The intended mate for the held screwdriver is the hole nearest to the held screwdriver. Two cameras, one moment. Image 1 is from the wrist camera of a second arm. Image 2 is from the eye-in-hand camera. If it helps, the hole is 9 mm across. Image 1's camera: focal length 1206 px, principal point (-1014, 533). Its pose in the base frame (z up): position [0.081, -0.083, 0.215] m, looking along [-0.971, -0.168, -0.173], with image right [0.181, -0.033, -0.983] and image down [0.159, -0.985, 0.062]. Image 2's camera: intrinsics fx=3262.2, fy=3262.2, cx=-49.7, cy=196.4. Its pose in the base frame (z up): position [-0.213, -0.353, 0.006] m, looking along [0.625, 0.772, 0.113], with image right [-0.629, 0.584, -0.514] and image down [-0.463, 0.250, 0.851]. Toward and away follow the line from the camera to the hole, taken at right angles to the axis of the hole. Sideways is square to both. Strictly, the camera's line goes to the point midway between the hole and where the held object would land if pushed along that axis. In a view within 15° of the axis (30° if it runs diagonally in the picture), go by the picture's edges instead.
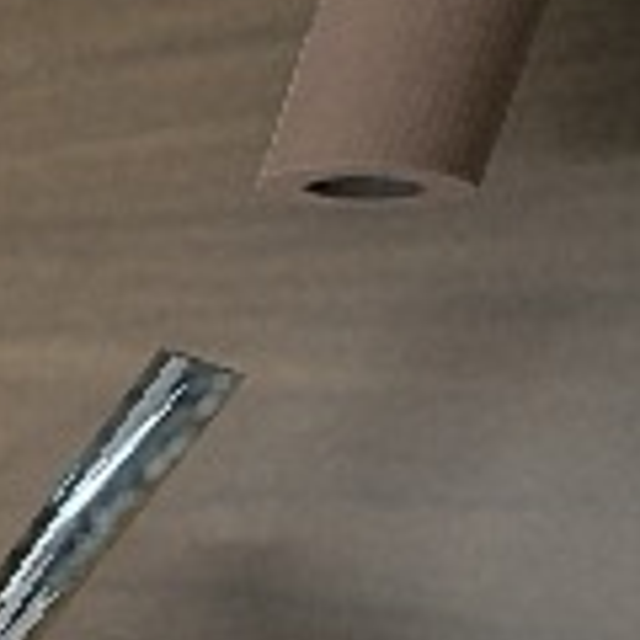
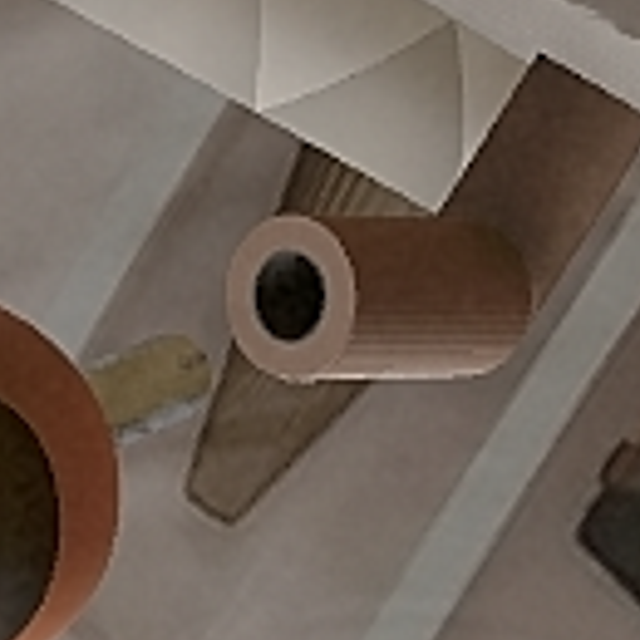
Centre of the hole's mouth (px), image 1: (362, 188)
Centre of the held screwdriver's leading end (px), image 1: (202, 361)
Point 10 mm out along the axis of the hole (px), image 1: (331, 275)
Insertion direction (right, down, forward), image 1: [0.22, -0.97, -0.12]
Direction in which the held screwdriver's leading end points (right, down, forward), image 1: [0.26, -0.86, -0.44]
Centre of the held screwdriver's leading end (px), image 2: (172, 375)
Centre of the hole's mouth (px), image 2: (289, 296)
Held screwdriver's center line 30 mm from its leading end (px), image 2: (44, 432)
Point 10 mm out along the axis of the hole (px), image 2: (227, 296)
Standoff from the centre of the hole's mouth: 21.4 mm
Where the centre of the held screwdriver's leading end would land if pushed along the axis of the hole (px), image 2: (308, 371)
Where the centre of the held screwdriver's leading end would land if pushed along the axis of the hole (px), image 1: (264, 182)
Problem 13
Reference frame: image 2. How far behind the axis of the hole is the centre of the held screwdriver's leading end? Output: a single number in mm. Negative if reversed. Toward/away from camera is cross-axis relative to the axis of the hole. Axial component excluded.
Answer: -2.3
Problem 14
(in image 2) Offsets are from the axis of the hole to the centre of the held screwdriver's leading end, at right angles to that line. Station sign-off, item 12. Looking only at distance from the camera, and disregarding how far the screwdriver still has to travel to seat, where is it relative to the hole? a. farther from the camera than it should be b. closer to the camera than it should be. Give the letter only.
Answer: b
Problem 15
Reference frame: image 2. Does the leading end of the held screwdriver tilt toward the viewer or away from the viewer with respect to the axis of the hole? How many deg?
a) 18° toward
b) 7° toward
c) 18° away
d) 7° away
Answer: c
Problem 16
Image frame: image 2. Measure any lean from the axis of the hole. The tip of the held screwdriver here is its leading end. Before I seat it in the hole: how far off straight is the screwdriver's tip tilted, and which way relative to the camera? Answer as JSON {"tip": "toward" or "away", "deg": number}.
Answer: {"tip": "away", "deg": 18}
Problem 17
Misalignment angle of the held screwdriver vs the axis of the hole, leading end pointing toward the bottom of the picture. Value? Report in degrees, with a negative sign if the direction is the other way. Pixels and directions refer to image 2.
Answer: -9
